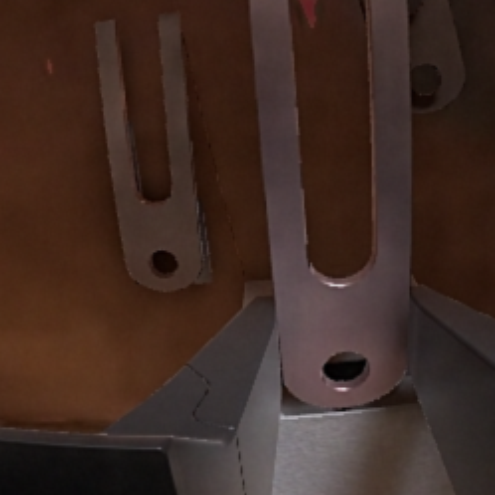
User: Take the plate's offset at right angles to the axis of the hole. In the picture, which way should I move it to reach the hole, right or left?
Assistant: left

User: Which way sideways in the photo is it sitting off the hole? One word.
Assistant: right

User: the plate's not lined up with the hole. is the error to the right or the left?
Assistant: to the right

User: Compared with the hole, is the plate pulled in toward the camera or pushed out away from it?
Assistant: Pulled in
